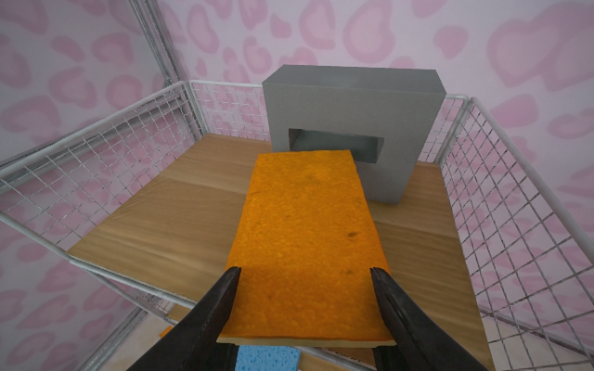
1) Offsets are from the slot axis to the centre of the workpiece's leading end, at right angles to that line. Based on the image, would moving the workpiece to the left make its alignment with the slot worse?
Yes

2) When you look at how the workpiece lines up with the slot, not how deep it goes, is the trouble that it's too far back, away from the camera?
Yes

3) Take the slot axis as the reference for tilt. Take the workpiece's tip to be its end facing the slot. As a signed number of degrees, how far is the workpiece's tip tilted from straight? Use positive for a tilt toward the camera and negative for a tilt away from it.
-8°

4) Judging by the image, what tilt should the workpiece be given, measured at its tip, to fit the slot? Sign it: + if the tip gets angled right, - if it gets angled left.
15°

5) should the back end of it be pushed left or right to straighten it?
left
